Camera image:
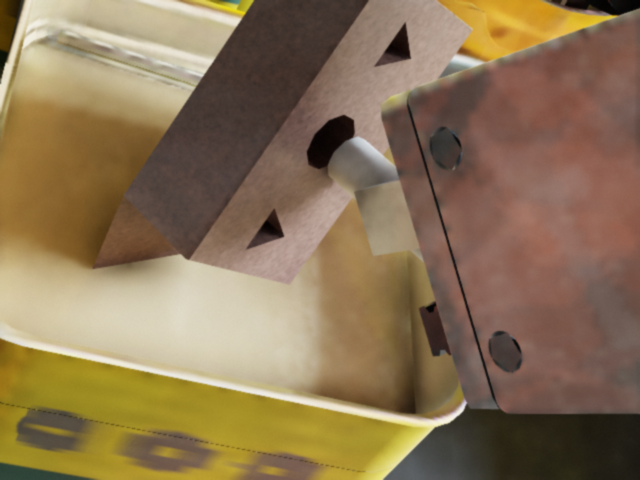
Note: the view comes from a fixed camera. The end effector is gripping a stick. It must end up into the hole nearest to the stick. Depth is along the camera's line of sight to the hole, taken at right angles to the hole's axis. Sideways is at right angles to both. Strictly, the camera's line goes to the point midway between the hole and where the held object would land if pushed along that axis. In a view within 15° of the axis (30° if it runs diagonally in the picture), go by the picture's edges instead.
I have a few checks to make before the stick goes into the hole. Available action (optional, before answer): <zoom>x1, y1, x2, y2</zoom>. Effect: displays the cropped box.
<zoom>240, 80, 380, 220</zoom>
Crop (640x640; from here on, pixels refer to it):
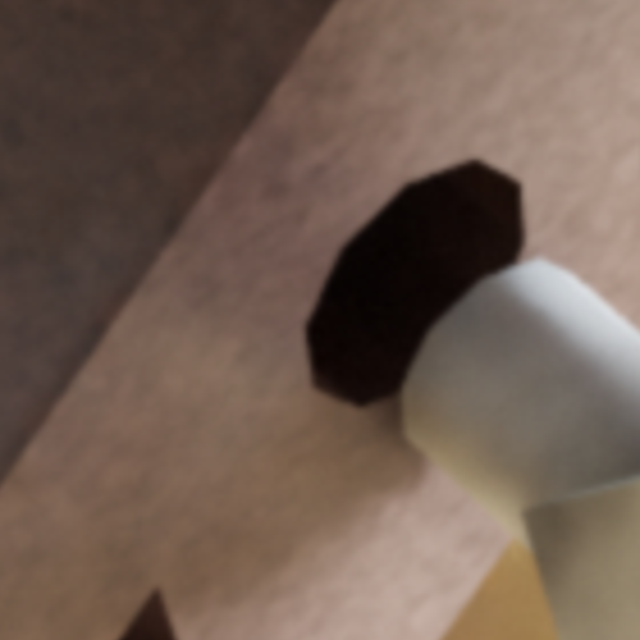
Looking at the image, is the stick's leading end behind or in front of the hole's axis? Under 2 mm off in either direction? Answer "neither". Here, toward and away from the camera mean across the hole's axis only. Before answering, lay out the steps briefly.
Leading end at (489, 356), hole at (416, 284)
Gap along the axis ≈ 0.7 mm
Pushed straight in, it lands at (481, 348)
Its miss has a component of 90.3 px away from the viewer
Scale that way ≈ 10.35 px/mm
Offset = 90.3 / 10.35 = 8.7 mm
So: behind
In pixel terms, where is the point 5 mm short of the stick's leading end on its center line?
(549, 409)
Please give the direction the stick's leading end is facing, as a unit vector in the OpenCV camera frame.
[-0.62, -0.60, 0.51]
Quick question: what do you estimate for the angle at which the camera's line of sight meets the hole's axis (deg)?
57
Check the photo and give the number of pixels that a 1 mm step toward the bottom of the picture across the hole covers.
19.4
